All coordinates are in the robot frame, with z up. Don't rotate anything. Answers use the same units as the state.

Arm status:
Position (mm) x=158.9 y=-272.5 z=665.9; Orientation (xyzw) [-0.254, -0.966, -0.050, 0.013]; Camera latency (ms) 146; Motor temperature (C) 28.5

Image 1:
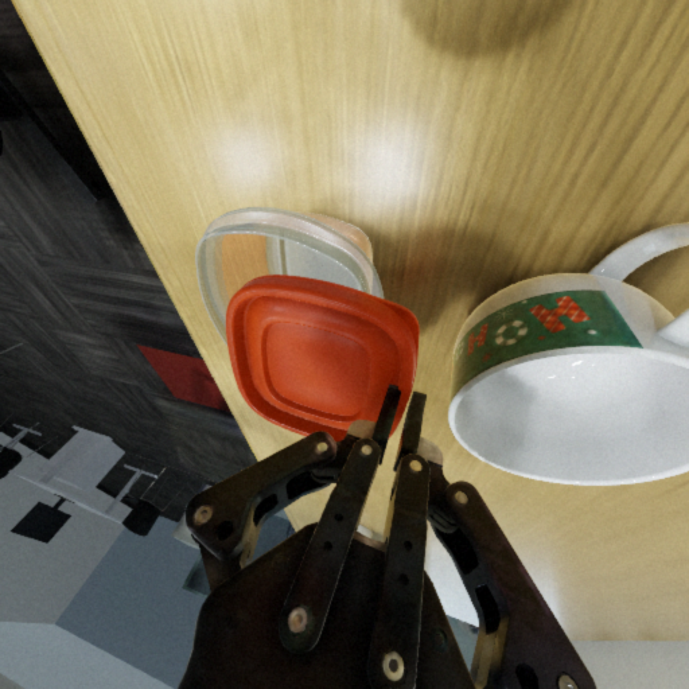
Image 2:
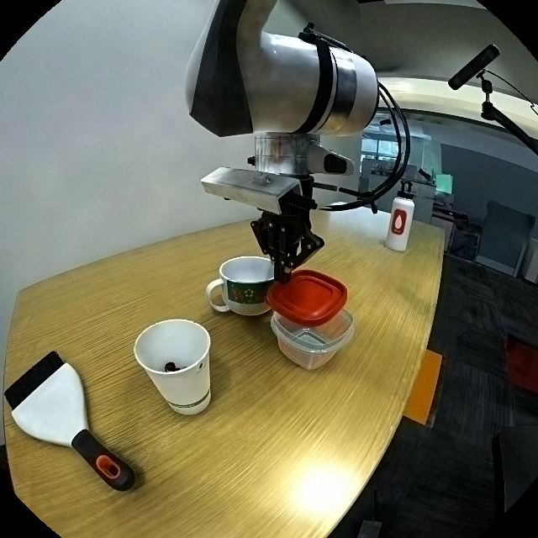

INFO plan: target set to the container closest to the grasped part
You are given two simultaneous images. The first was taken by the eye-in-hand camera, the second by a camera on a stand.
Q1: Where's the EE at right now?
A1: x=158.9 y=-272.5 z=665.9
